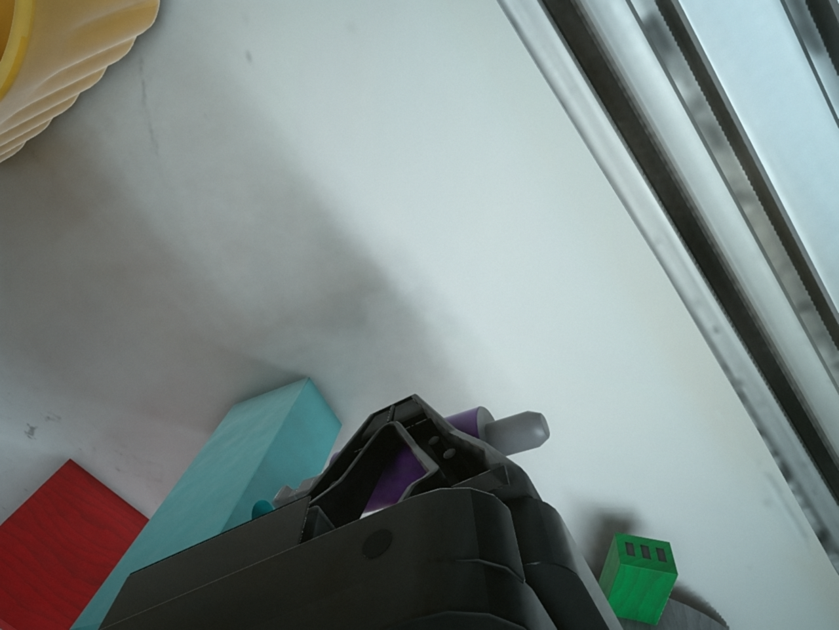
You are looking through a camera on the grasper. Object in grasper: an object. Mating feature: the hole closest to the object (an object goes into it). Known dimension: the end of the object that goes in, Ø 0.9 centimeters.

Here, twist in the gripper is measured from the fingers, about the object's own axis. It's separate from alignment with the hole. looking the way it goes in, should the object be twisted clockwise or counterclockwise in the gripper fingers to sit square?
counterclockwise
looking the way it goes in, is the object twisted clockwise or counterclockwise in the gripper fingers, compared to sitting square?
clockwise
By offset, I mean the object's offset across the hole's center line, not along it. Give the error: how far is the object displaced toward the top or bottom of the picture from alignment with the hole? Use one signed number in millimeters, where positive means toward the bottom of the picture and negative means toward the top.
-3.0 mm
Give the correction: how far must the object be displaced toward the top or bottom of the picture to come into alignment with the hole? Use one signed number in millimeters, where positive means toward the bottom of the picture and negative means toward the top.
+3.0 mm
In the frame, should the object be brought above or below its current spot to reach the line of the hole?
Below
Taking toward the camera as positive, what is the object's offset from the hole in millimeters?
6.7 mm
